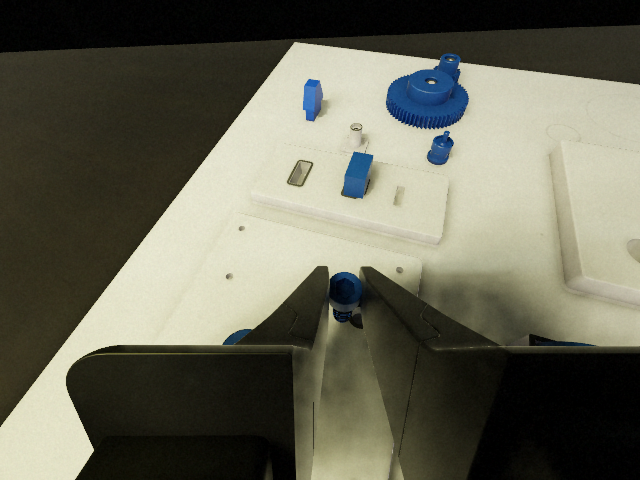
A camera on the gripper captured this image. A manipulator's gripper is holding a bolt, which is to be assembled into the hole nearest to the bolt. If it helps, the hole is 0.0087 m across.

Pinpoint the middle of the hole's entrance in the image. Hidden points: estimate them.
[361, 315]
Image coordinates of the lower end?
[342, 313]
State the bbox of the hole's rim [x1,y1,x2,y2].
[351, 306, 370, 324]
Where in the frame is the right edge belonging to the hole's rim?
[370, 317]
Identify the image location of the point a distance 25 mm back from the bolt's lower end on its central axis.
[344, 291]
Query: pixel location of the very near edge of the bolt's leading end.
[340, 322]
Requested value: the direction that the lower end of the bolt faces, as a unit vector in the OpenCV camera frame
[0.03, 0.53, 0.85]
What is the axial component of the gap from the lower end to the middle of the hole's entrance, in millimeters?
11.8 mm
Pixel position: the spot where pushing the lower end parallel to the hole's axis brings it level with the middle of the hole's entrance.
[341, 321]
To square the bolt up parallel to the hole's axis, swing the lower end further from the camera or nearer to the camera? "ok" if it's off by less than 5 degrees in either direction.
ok
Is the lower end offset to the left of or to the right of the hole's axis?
left
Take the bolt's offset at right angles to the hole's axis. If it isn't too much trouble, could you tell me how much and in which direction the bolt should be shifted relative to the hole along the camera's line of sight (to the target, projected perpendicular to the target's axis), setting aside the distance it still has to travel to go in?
5.1 mm away from the camera
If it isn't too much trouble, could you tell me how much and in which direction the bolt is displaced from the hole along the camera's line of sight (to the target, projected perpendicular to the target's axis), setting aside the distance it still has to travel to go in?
5.1 mm toward the camera
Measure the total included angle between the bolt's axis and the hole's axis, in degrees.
0.8 degrees
